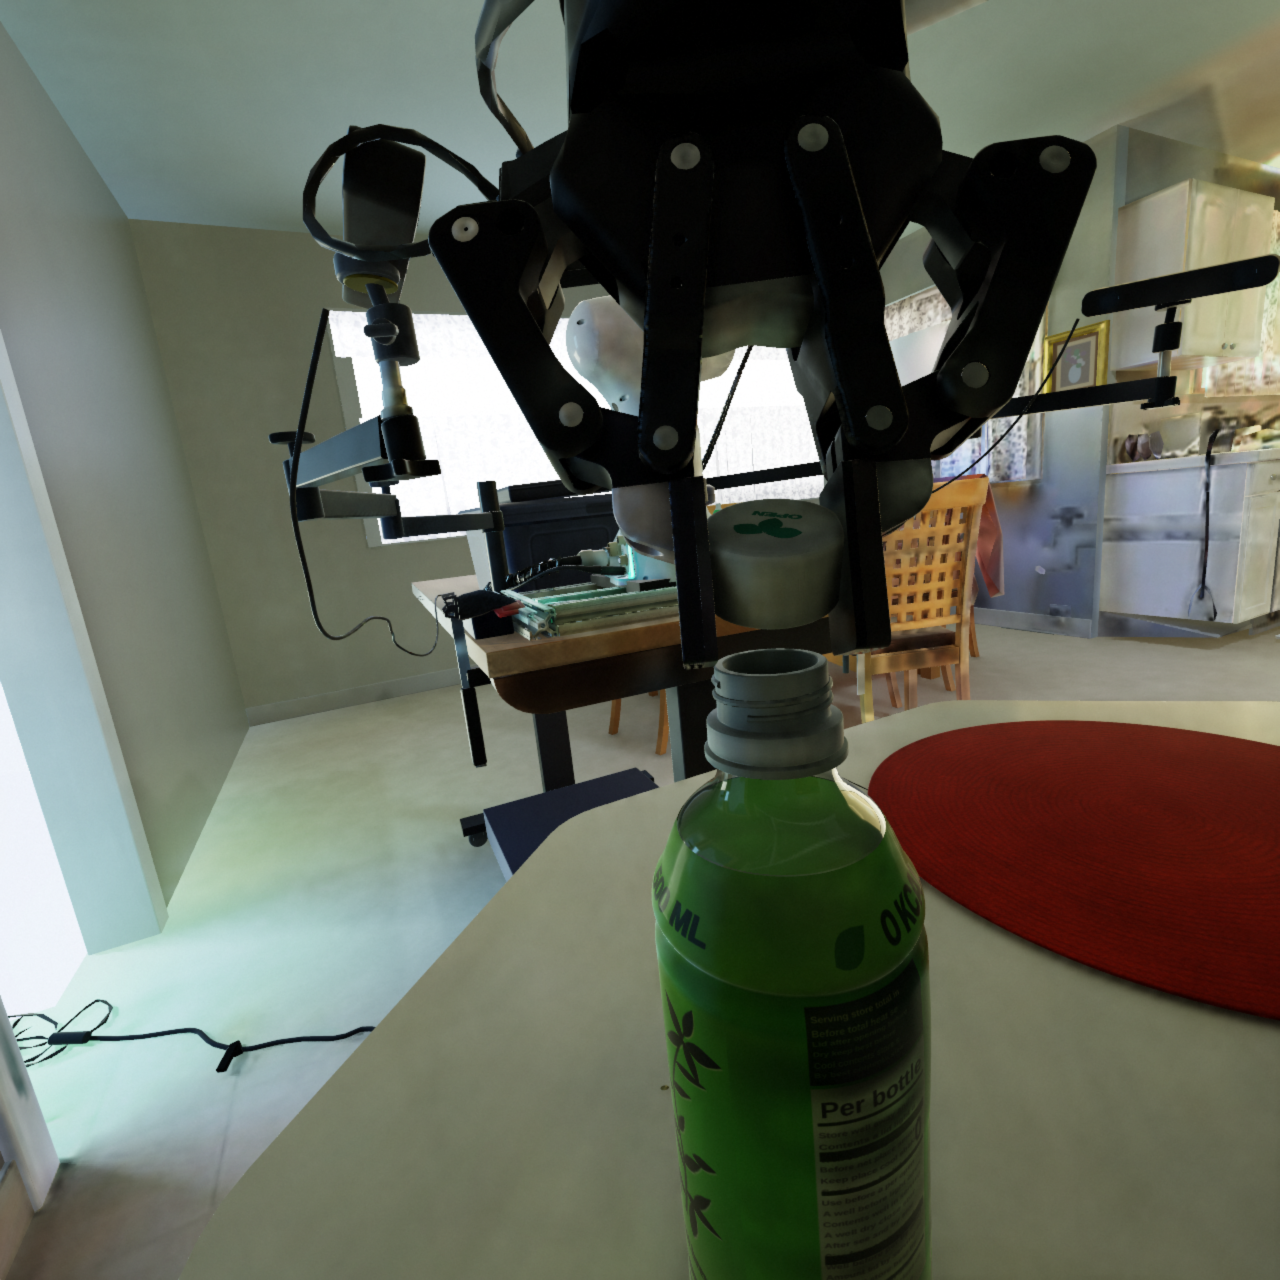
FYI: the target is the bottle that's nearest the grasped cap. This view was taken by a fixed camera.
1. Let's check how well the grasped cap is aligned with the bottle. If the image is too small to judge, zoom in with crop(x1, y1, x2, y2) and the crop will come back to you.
crop(620, 500, 850, 730)
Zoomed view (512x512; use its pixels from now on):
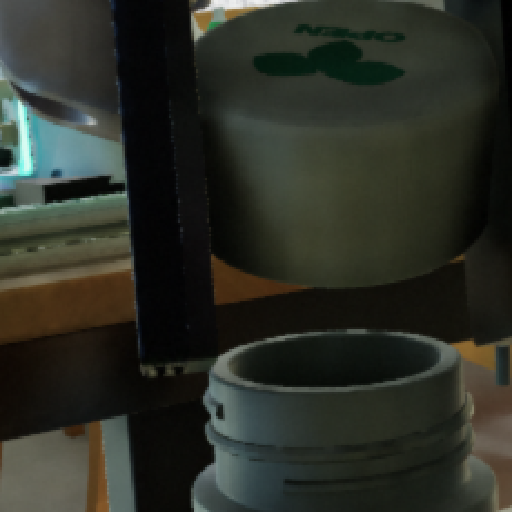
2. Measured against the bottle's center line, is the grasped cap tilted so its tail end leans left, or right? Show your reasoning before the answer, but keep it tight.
Lower end at (334,212)
10 mm back along its center line: (335,122)
If it were straight, that would be at (328,111)
The difference has a component of 5.9 px right
At about 10.52 px/mm, that's 5.9 / 10.52 = 0.6 mm
Its tail end leans asin(0.6 / 10) = 3° that way, so its lower end points left
Answer: Right
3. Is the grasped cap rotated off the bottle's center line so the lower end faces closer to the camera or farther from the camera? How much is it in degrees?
Farther, 22°
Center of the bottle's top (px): (333,358)
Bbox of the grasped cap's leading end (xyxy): [184, 142, 490, 294]
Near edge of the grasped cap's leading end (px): (335,295)
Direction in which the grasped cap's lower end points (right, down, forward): [0.11, 0.83, 0.55]
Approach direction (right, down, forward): [0.10, 0.97, 0.21]
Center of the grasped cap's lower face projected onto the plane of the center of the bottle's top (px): (342,357)
